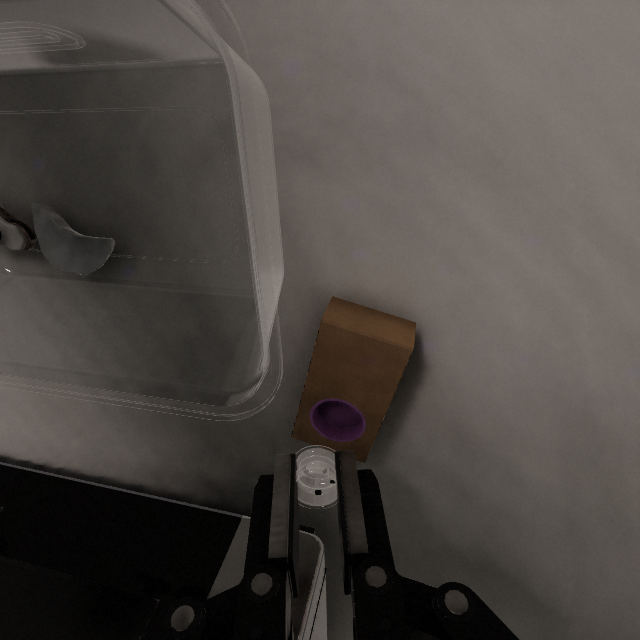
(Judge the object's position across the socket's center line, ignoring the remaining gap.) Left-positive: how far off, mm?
2 mm

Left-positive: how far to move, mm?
-2 mm

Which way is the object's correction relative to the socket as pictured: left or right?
Right

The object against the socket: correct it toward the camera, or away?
away

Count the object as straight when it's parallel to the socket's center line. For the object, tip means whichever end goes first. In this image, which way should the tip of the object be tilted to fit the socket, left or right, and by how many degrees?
Right, 10.0 degrees

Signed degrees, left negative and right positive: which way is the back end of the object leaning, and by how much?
+10.0°

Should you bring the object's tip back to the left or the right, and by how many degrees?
The right, 10.0°

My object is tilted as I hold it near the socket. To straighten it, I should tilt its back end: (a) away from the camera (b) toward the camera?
a
